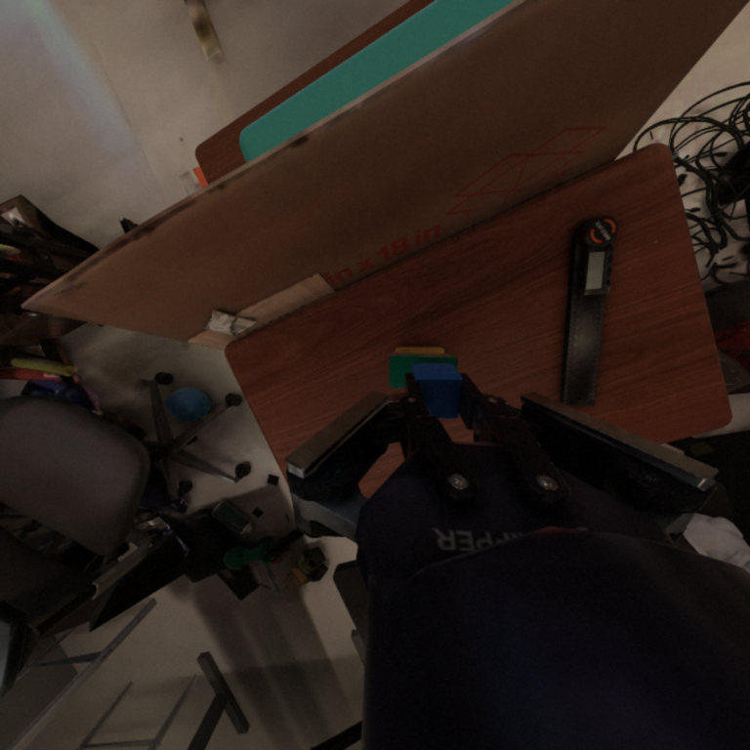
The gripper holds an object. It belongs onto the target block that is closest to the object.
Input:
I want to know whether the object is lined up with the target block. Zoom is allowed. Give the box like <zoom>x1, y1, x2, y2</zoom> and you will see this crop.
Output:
<zoom>360, 300, 500, 440</zoom>
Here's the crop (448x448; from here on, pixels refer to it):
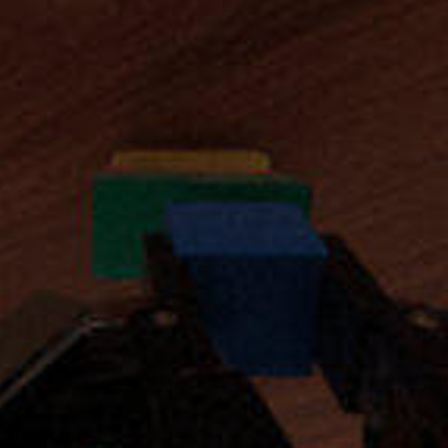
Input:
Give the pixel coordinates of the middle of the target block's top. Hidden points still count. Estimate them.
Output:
[199, 233]
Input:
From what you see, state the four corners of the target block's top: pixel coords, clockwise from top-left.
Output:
[93, 178], [314, 183], [307, 288], [91, 279]
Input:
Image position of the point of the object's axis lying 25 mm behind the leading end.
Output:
[244, 309]
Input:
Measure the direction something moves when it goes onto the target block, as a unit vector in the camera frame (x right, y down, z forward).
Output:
[0.12, -0.17, 0.98]
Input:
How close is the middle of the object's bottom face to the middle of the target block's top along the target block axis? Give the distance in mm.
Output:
Hard to tell from nearly end-on: about 14 to 36 mm. A look from the side would help.
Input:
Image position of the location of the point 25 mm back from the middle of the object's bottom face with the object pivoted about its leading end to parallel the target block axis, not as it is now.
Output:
[237, 282]
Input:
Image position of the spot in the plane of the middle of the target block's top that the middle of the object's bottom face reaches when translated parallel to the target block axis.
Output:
[213, 235]
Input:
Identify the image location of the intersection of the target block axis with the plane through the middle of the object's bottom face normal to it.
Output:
[209, 255]
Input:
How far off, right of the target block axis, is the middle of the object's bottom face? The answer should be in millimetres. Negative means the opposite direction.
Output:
3.6
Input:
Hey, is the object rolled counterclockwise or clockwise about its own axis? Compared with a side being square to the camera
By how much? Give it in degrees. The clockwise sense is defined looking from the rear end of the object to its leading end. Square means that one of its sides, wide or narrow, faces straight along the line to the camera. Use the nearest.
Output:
Clockwise, 23 degrees
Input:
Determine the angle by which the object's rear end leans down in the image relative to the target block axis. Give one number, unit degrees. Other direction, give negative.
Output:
14
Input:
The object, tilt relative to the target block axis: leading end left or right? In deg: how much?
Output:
Left, 4 degrees
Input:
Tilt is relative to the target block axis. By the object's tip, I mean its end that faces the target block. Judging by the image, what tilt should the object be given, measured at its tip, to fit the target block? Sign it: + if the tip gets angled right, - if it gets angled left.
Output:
4°
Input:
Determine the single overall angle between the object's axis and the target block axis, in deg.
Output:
14 degrees
